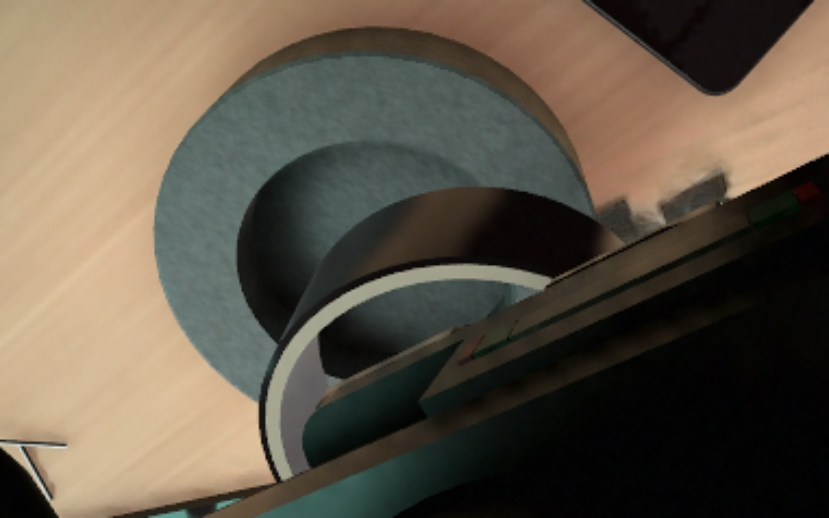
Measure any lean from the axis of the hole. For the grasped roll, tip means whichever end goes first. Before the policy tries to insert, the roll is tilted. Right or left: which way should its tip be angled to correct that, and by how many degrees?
Left, 4 degrees

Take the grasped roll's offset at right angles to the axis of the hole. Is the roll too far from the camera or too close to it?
Too close to the camera, by 15 mm.

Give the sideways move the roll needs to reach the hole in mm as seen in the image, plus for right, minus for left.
-29 mm

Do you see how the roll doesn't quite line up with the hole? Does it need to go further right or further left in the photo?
It needs to go further left.
